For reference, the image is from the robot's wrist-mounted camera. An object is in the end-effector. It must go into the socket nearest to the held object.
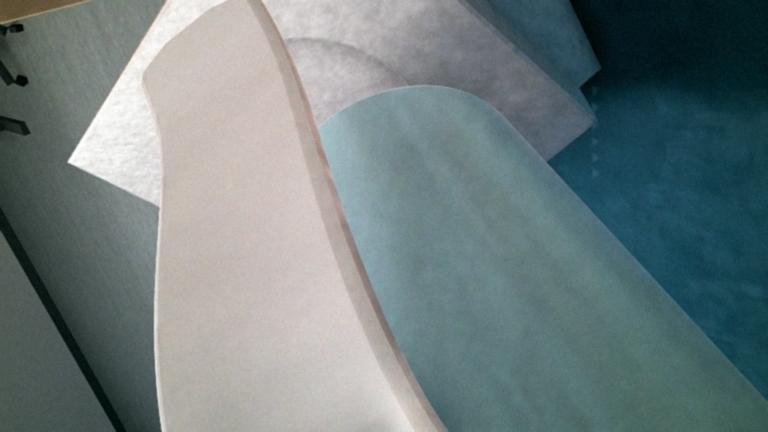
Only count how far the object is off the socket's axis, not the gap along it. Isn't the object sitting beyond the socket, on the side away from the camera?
No

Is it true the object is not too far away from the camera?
Yes

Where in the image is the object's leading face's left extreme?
(282, 208)

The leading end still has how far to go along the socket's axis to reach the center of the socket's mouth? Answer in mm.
28.9 mm

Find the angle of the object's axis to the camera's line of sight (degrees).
41

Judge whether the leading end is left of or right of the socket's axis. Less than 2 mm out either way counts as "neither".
right

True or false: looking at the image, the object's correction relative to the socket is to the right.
False

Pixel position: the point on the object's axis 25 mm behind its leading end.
(429, 256)

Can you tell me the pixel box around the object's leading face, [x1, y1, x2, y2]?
[281, 82, 518, 276]

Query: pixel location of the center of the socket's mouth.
(311, 146)

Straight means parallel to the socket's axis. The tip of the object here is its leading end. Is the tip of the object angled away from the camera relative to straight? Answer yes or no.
yes

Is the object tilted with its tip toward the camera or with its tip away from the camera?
It's tilted 2° with its tip away from the camera.

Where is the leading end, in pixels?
(403, 192)

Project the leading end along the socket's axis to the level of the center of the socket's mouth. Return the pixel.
(396, 131)

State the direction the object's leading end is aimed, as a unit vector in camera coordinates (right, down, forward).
[-0.22, -0.64, 0.74]
